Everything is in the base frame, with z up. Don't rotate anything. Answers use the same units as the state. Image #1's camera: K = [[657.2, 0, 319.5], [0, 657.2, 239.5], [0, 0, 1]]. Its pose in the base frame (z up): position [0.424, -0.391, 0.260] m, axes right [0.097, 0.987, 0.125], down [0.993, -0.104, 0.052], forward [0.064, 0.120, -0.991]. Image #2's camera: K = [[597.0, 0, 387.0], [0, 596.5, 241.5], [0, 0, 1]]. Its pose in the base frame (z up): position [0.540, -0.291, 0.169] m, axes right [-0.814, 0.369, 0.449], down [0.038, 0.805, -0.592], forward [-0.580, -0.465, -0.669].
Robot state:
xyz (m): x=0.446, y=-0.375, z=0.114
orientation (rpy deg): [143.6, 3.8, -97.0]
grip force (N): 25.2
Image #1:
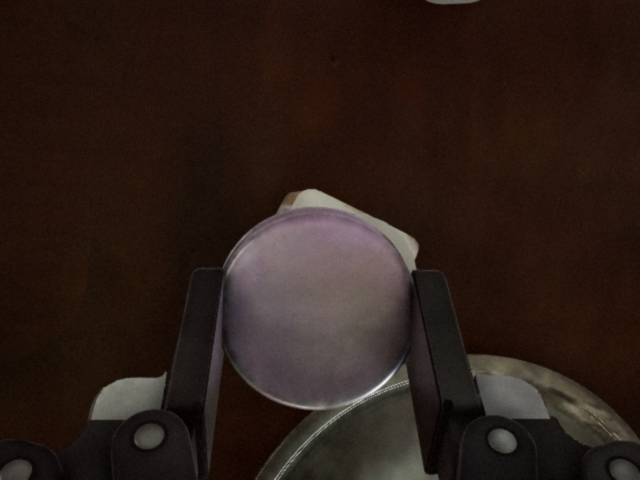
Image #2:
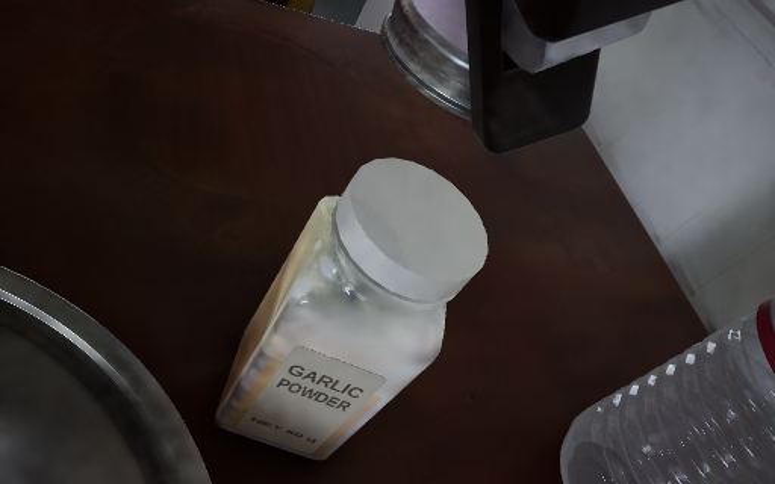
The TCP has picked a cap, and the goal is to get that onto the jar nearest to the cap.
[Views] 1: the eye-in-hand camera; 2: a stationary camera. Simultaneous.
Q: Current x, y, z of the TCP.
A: x=0.446, y=-0.375, z=0.114
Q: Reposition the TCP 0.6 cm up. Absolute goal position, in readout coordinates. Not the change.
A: x=0.446, y=-0.375, z=0.120
